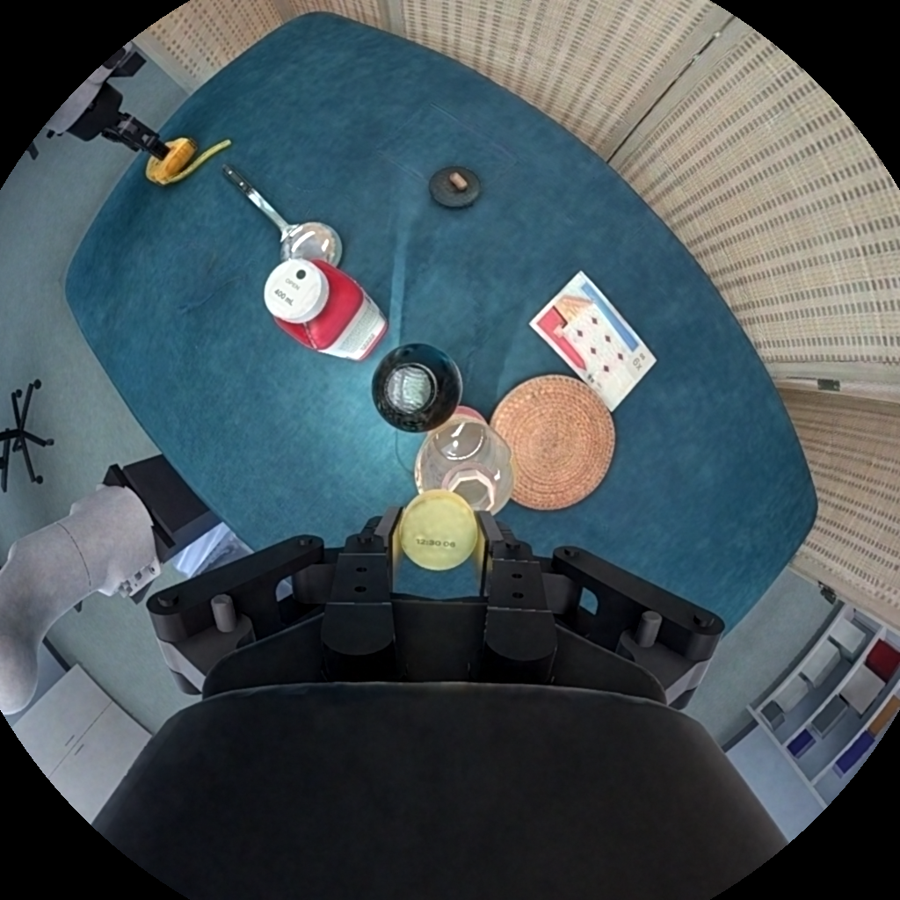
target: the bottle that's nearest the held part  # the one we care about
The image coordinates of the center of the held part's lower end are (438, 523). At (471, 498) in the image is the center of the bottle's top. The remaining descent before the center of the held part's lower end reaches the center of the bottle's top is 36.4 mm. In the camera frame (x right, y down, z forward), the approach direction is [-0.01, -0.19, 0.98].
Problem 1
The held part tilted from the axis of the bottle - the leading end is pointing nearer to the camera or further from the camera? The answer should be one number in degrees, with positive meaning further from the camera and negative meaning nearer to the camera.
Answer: 9
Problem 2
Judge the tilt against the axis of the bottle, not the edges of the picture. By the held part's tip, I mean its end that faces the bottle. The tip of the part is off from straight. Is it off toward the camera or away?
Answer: away
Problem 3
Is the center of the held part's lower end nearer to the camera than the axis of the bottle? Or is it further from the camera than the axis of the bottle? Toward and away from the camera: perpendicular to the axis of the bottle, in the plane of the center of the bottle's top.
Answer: nearer
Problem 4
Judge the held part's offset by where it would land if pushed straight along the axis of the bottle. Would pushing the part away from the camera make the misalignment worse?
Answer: No
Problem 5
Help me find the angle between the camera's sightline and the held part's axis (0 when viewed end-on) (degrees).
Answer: 14°
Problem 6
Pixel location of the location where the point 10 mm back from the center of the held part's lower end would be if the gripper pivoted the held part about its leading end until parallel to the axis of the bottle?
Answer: (438, 533)
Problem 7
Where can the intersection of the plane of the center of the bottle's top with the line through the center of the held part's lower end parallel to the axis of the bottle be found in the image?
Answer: (439, 497)
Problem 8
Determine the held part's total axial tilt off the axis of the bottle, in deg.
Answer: 9°
